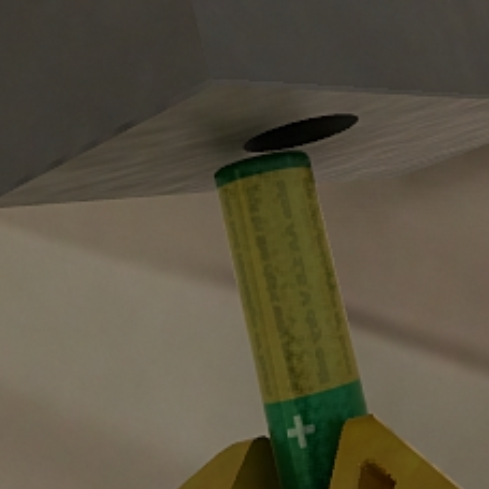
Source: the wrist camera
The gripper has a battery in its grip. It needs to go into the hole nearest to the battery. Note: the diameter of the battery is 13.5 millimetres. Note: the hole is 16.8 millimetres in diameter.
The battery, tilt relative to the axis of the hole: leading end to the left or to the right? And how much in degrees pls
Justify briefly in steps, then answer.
Leading end at (259, 158)
30 mm back along its center line: (307, 372)
If it were straight, that would be at (313, 370)
The difference has a component of 5.7 px to the left
At about 7.5 px/mm, that's 5.7 / 7.5 = 0.8 mm
Its tail end leans asin(0.8 / 30) = 2° that way, so its leading end points to the right
Answer: 2 deg right
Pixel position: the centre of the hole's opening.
(301, 133)
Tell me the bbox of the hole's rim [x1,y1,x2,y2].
[242, 114, 358, 152]
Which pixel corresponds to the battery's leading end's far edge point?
(262, 166)
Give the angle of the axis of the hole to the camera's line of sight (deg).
78
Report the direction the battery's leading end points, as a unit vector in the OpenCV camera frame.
[-0.24, -0.96, 0.16]
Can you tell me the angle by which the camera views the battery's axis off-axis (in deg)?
80
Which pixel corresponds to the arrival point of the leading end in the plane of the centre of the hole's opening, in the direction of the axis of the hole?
(256, 145)
